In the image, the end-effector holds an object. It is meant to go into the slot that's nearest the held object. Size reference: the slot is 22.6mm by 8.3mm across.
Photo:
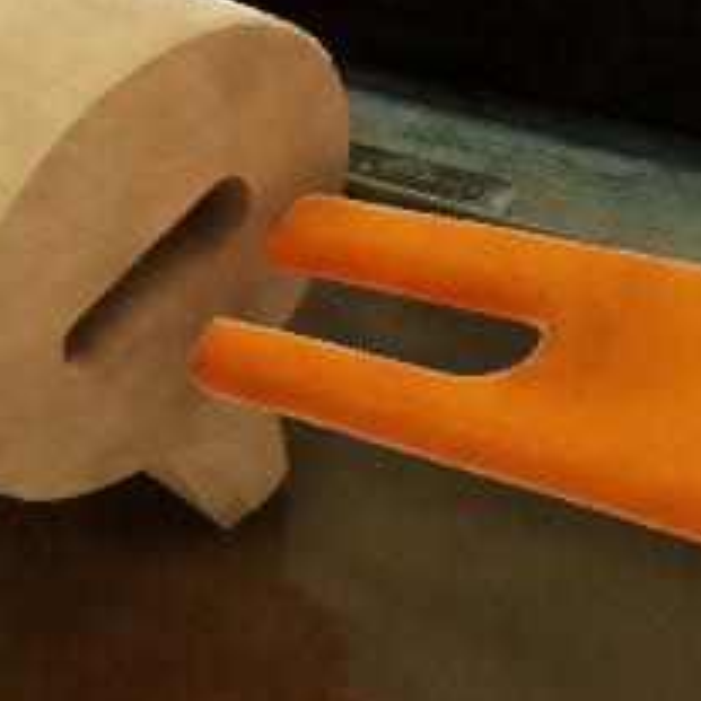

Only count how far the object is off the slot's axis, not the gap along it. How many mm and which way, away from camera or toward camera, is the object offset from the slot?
7 mm away from the camera.
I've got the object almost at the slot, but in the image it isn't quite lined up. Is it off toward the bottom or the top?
top
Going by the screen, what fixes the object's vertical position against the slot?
Bring it lower
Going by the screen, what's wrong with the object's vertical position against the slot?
It's high
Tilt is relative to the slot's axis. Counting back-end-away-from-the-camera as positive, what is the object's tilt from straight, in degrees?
-7 degrees
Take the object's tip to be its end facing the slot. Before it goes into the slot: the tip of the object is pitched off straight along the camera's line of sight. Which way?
Away from the lens
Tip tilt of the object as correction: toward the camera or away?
As correction, the tip should be tilted 7° toward the camera.
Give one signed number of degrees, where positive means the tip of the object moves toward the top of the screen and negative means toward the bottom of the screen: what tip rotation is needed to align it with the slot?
14
